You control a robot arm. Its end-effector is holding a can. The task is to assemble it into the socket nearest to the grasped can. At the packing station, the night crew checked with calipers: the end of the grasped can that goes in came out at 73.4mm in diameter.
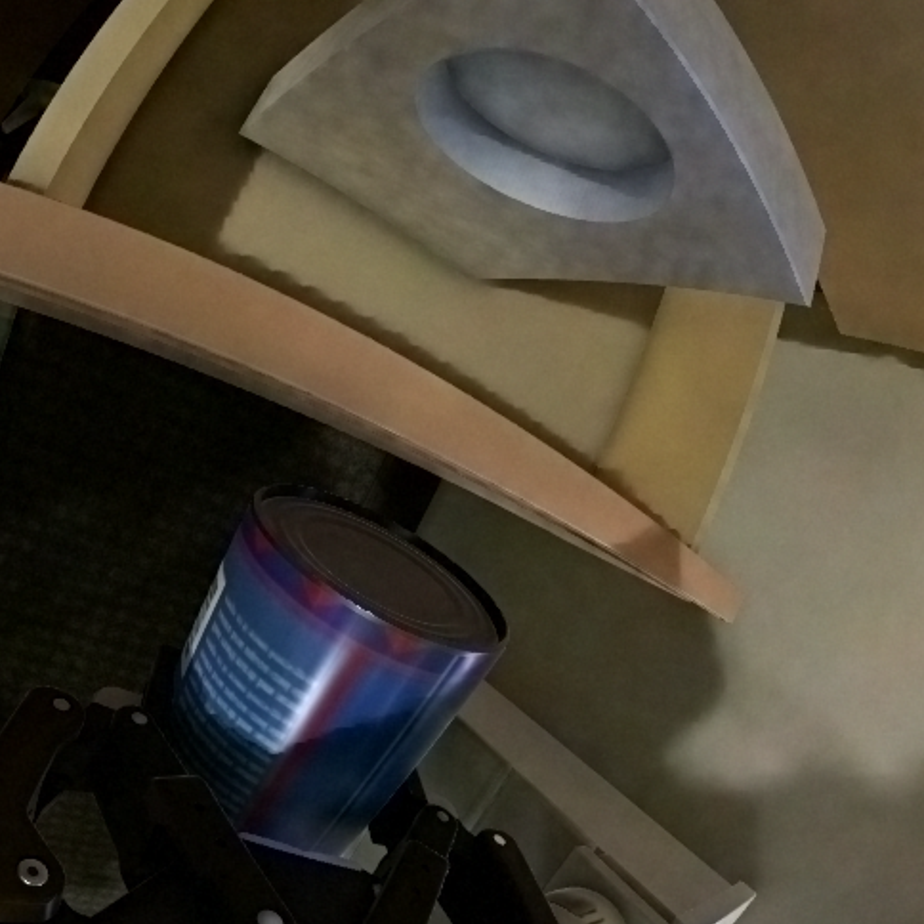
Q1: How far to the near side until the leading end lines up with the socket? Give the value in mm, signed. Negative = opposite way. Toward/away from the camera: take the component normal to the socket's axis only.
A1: 1.2

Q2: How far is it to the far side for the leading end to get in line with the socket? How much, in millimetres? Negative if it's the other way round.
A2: -1.2

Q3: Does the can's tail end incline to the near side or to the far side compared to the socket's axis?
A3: far side

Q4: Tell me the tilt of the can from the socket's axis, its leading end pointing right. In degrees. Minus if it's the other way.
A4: 6

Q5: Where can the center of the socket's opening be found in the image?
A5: (542, 144)

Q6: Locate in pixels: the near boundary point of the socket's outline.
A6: (573, 64)

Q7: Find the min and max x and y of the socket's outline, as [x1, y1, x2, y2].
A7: [415, 48, 674, 222]

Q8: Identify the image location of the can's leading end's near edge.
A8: (367, 607)

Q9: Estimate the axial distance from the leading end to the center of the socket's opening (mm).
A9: 122.0 mm

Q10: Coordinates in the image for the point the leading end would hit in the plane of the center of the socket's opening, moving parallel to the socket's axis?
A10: (563, 155)
